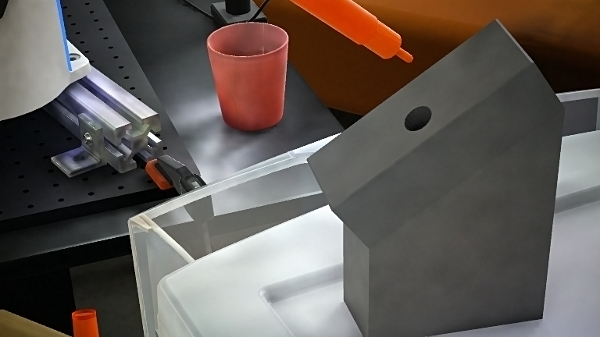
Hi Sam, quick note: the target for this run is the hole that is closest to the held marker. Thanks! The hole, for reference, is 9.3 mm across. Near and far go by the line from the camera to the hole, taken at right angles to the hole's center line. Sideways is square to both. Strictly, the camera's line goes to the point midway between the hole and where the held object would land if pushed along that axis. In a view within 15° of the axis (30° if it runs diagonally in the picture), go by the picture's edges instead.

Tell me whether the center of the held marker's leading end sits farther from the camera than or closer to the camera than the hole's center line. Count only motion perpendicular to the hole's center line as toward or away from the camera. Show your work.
Leading end at (411, 60), hole at (417, 118)
Gap along the axis ≈ 17.8 mm
Pushed straight in, it lands at (439, 96)
Its miss has a component of 3.8 px farther from the camera
Scale that way ≈ 2.19 px/mm
Offset = 3.8 / 2.19 = 1.7 mm
So: farther
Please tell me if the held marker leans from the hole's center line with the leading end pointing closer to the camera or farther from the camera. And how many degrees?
farther, 3°
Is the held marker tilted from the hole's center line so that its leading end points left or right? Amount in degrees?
right, 14°
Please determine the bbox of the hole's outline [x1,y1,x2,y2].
[404, 106, 431, 131]
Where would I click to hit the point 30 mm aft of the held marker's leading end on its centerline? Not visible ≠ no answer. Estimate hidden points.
(342, 14)
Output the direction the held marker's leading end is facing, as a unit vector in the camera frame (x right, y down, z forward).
[0.69, 0.37, 0.62]
